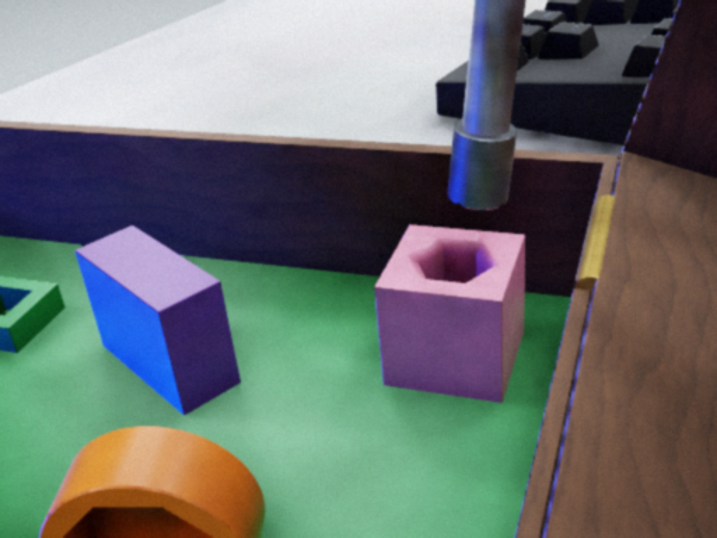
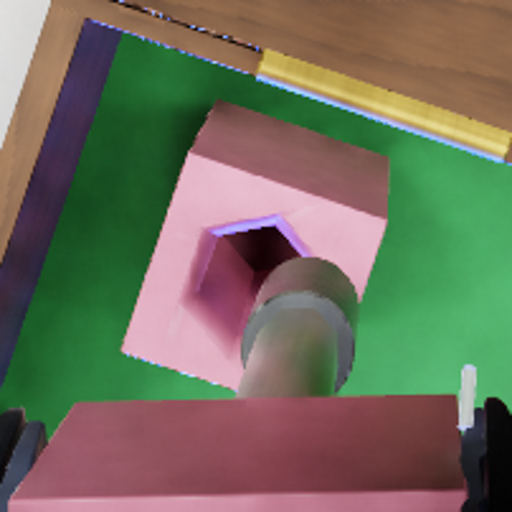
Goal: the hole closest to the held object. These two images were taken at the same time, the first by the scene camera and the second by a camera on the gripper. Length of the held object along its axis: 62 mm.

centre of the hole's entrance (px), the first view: (451, 259)
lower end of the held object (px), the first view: (477, 196)
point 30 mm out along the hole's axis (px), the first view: (446, 124)
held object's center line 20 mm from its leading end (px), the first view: (489, 95)
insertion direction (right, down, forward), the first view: [0.09, 0.85, 0.53]
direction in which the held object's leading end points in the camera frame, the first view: [-0.03, 0.85, 0.52]
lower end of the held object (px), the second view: (307, 309)
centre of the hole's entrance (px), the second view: (254, 286)
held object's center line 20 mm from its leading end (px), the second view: (292, 370)
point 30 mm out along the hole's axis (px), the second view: (221, 404)
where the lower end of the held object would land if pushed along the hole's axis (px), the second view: (318, 248)
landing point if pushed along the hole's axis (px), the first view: (479, 278)

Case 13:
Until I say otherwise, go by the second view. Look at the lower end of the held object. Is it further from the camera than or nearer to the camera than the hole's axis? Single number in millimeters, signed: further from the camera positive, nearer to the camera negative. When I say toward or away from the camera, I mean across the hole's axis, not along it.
-6.3

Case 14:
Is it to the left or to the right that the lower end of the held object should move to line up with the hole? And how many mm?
6.6 mm left

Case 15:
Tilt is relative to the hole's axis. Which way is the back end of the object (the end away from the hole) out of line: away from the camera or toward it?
Toward it

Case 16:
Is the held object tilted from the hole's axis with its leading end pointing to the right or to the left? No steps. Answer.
right

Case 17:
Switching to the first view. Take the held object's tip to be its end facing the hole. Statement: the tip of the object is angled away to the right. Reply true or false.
false

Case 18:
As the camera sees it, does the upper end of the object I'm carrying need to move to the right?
No
